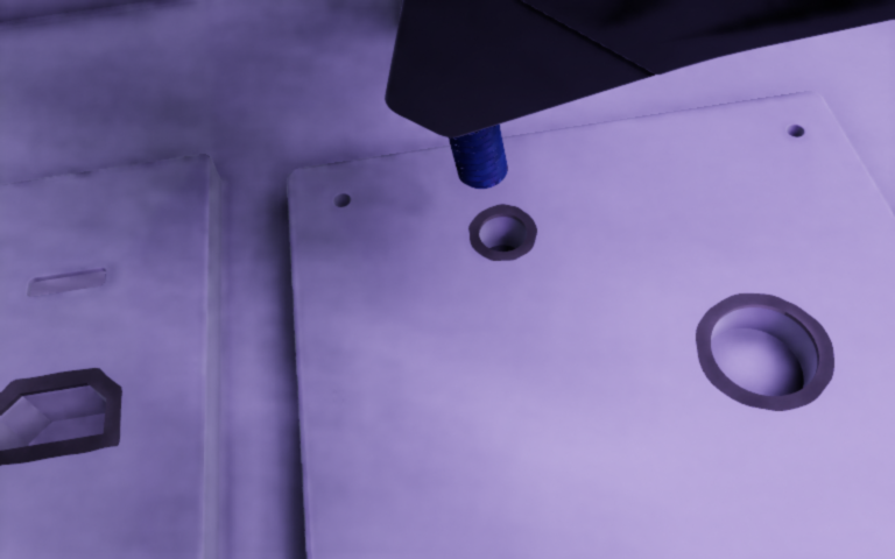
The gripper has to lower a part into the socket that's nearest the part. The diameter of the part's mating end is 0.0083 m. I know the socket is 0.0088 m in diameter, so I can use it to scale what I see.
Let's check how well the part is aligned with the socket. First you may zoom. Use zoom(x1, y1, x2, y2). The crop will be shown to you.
zoom(420, 100, 620, 300)
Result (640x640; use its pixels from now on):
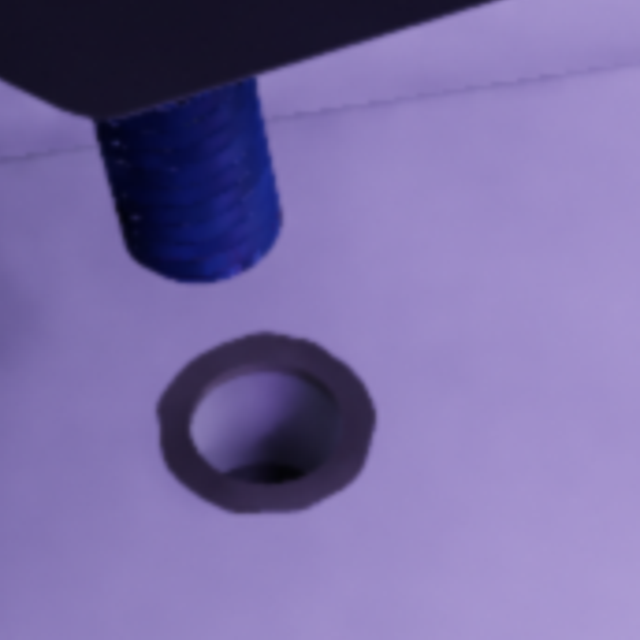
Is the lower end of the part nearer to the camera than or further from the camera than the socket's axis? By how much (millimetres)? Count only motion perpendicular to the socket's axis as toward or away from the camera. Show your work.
Leading end at [203, 229], socket at [266, 422]
Gap along the axis ≈ 19.2 mm
Pushed straight in, it lands at [209, 453]
Its miss has a component of 30.2 px nearer to the camera
Scale that way ≈ 13.91 px/mm
Offset = 30.2 / 13.91 = 2.2 mm
=> 2.2 mm nearer
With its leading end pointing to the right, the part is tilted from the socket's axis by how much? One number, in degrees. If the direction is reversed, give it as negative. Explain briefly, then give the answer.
Leading end at [203, 229]
10 mm back along its center line: [171, 91]
If it were straight, that would be at [199, 90]
The difference has a component of 28.7 px to the left
At about 20.88 px/mm, that's 28.7 / 20.88 = 1.4 mm
Its top leans asin(1.4 / 10) = 8° that way, so its leading end points to the right
=> 8
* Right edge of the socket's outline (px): [343, 421]
